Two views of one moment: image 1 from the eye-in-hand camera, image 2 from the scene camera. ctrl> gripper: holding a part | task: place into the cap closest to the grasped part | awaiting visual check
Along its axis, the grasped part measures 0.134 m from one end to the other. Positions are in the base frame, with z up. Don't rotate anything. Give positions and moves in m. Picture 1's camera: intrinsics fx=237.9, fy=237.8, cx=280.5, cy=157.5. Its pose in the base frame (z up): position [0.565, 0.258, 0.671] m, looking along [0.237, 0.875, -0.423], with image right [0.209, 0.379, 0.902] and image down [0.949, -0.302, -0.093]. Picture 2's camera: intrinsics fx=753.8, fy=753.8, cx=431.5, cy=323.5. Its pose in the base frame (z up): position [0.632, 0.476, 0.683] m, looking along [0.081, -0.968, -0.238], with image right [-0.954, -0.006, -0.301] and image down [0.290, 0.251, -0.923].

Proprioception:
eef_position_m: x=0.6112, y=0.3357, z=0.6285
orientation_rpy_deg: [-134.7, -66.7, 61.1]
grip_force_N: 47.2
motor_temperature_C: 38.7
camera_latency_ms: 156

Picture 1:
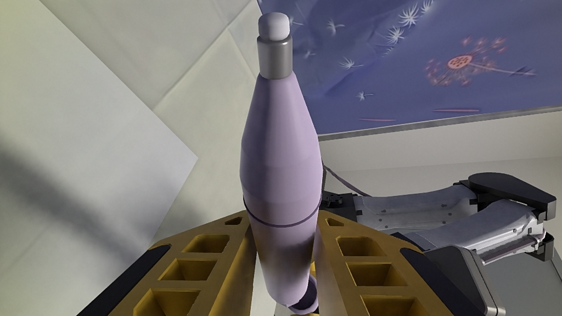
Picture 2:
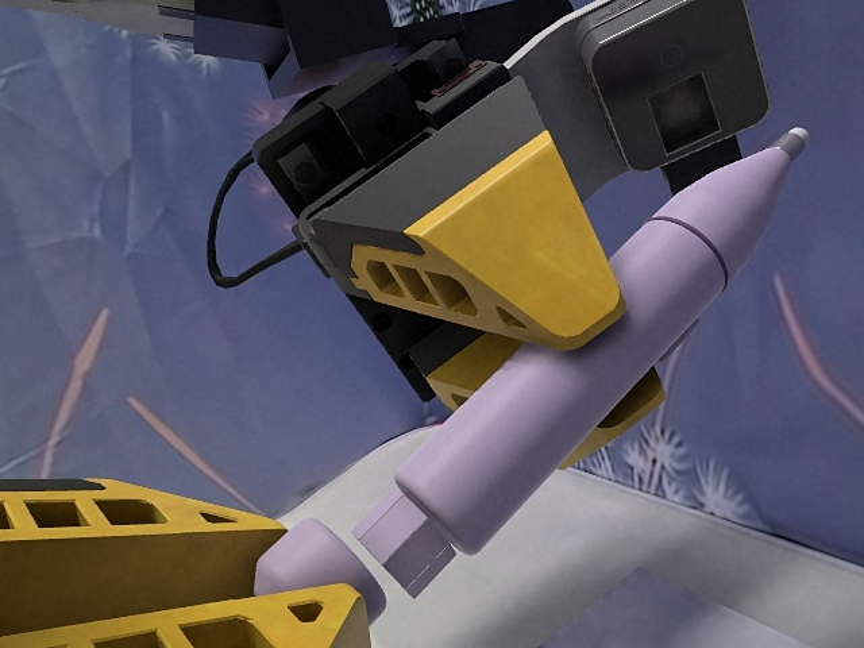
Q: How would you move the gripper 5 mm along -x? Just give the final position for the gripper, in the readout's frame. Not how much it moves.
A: x=0.6062, y=0.3357, z=0.6285
